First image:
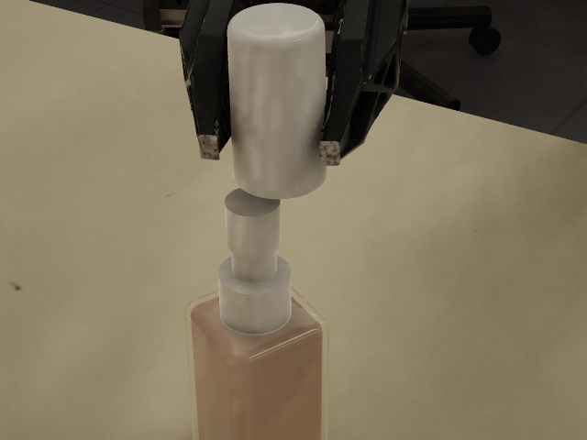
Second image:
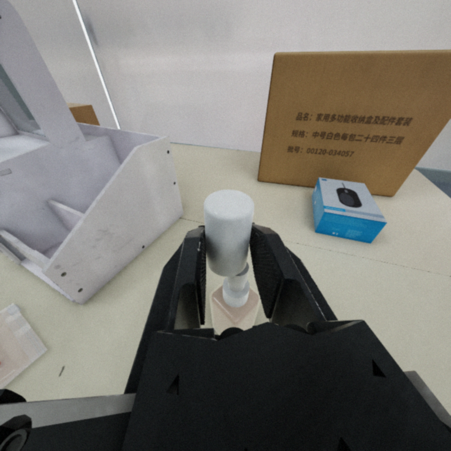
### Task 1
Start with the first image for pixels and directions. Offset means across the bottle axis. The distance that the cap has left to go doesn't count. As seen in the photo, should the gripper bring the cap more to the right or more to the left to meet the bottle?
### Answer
It should bring it more to the left.
